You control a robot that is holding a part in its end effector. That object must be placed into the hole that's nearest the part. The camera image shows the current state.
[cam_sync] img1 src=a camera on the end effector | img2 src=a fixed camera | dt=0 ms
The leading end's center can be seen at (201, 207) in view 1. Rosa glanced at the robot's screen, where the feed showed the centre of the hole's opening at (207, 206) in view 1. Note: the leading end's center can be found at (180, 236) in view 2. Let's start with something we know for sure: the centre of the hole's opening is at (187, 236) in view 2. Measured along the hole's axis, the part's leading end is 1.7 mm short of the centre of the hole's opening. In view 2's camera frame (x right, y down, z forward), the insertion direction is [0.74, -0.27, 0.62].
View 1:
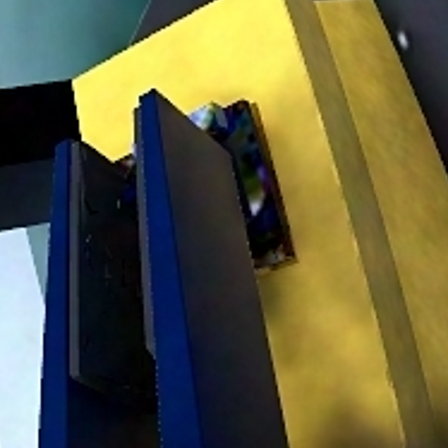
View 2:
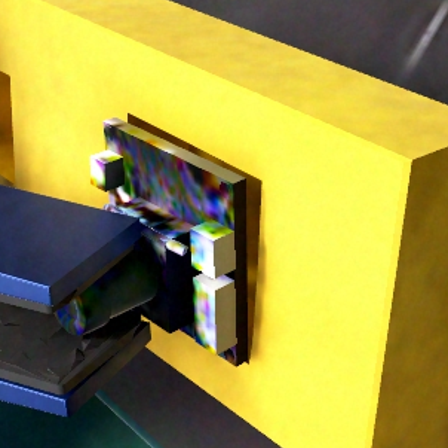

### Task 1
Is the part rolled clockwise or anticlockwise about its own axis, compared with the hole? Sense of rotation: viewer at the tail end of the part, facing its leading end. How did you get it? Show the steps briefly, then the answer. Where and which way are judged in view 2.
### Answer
Across its leading end, its midline runs from (176, 145) to (184, 319)
Matched to the hole, that would run from (178, 146) to (182, 318)
So it's rolled about 2° anticlockwise
Final answer: Anticlockwise
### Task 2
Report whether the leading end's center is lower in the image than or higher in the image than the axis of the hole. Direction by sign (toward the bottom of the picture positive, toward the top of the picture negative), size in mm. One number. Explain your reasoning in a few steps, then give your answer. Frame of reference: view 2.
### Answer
Leading end at (180, 236), hole at (187, 236)
Gap along the axis ≈ 1.7 mm
Pushed straight in, it lands at (187, 233)
Its miss has a component of 2.7 px toward the top of the picture
Scale that way ≈ 5.22 px/mm
Offset = 2.7 / 5.22 = 0.5 mm
Final answer: -0.5
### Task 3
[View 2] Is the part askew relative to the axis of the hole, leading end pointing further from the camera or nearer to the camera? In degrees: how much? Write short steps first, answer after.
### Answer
Leading end at (180, 236)
10 mm back along its center line: (138, 254)
If it were straight, that would be at (138, 251)
The difference has a component of 1.1 px further from the camera
At about 2.9 px/mm, that's 1.1 / 2.9 = 0.4 mm
Its tail end leans asin(0.4 / 10) = 2° that way, so its leading end points nearer to the camera
Final answer: 2° nearer
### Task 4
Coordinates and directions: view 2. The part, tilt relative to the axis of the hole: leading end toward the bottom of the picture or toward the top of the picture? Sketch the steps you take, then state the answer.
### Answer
Leading end at (180, 236)
10 mm back along its center line: (138, 254)
If it were straight, that would be at (138, 251)
The difference has a component of 2.3 px toward the bottom of the picture
At about 5.42 px/mm, that's 2.3 / 5.42 = 0.4 mm
Its tail end leans asin(0.4 / 10) = 2° that way, so its leading end points toward the top of the picture
Final answer: Up
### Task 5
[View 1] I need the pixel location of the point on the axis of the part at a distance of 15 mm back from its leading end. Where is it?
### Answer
(166, 199)
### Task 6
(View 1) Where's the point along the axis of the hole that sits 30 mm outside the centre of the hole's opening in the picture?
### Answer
(126, 191)
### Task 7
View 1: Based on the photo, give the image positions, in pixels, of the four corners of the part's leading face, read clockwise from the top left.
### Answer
(120, 163), (248, 101), (296, 258), (155, 308)
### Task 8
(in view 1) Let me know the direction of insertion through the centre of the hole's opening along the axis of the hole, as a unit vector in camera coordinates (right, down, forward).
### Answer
[0.60, 0.16, 0.79]
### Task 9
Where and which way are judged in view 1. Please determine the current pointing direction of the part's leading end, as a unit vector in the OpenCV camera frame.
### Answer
[0.55, 0.17, 0.82]
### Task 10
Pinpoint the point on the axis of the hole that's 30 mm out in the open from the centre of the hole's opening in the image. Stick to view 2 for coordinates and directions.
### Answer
(55, 286)
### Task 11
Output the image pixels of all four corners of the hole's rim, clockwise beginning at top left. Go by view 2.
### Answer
(127, 112), (263, 181), (250, 365), (126, 281)
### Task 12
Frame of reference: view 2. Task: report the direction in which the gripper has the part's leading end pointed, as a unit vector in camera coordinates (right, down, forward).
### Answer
[0.74, -0.32, 0.59]
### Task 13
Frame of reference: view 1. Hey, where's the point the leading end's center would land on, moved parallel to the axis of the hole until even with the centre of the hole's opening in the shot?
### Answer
(205, 207)
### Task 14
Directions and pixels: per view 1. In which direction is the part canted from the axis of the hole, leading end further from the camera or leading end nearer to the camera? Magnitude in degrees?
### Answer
3° further
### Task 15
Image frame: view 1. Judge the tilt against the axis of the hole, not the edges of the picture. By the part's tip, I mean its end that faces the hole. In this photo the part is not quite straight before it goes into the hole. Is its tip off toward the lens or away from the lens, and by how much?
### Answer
Away from the lens, 3°
